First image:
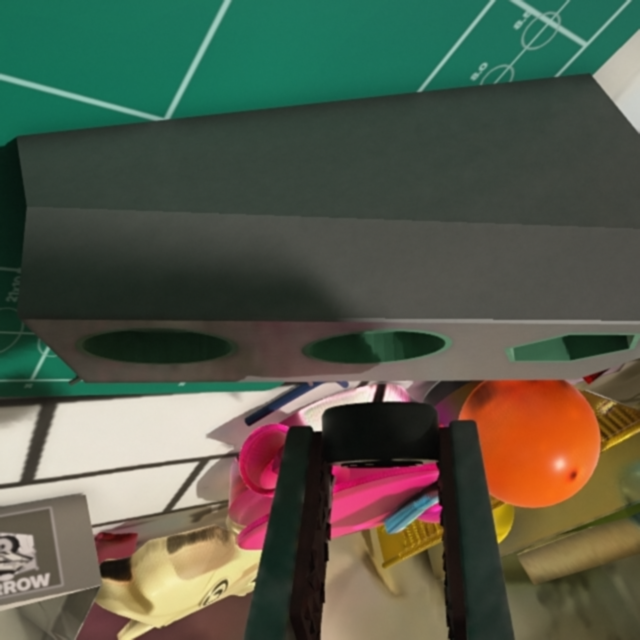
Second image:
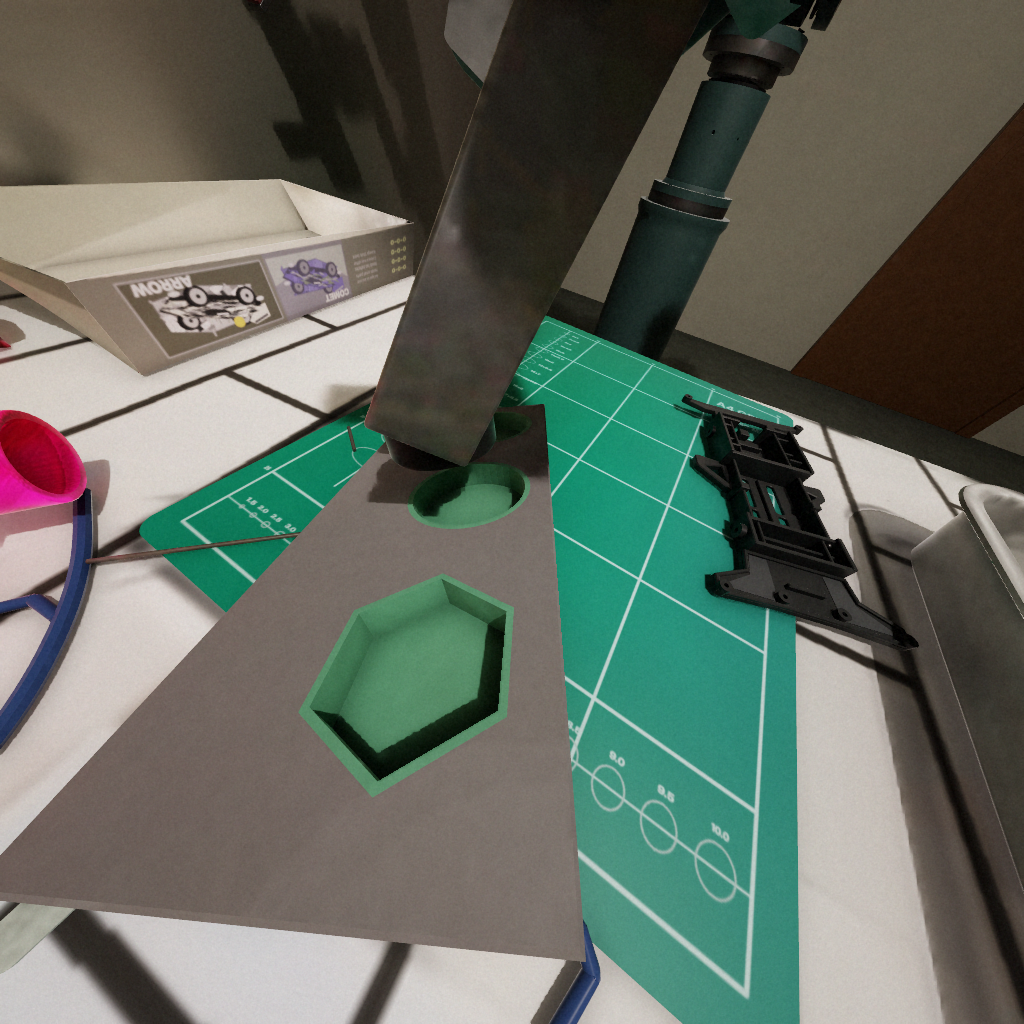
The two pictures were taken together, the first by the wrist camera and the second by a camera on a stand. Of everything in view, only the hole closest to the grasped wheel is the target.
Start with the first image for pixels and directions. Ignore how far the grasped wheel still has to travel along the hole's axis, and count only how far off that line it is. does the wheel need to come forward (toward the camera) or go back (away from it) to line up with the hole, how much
forward, 3.4 mm
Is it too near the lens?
No
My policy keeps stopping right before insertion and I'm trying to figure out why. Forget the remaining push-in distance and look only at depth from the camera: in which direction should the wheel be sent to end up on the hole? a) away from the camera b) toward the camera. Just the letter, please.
b
